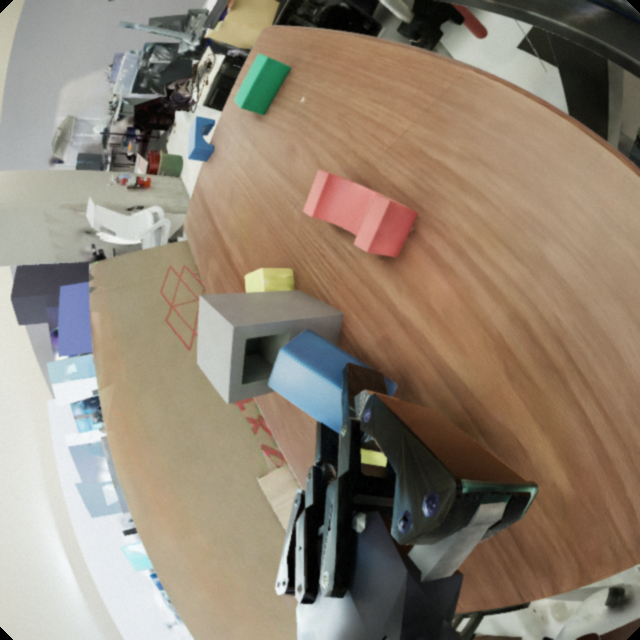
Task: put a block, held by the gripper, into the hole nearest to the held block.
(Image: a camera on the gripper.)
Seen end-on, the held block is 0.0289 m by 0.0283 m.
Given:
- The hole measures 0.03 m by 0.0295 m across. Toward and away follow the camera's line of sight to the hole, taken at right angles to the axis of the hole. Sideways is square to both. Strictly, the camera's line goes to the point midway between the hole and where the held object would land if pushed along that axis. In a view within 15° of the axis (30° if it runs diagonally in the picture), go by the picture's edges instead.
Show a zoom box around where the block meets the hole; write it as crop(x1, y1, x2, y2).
crop(220, 240, 400, 420)
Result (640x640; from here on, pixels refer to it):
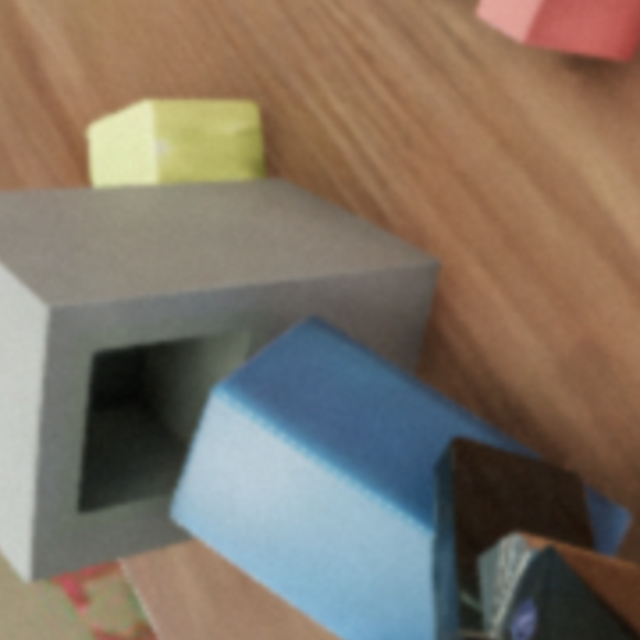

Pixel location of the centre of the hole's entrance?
(164, 421)

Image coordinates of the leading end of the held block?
(239, 411)

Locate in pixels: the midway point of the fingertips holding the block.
(458, 540)

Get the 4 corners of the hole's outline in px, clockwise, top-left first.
(92, 351), (251, 328), (226, 479), (77, 515)

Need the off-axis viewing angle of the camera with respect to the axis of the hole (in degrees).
44°

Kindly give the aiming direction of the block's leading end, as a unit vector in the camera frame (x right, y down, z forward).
[-0.82, -0.51, 0.25]

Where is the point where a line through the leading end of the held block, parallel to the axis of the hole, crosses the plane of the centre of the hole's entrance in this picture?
(199, 380)

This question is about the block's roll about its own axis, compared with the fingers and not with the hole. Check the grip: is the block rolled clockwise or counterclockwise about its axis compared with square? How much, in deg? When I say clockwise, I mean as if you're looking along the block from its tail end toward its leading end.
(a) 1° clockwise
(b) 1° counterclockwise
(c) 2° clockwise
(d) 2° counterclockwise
d

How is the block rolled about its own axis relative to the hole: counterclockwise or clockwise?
counterclockwise

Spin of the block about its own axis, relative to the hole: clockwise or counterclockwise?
counterclockwise

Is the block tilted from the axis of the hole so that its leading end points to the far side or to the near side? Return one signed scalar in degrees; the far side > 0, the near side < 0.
-27

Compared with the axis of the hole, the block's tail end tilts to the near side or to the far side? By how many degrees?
far side, 27°
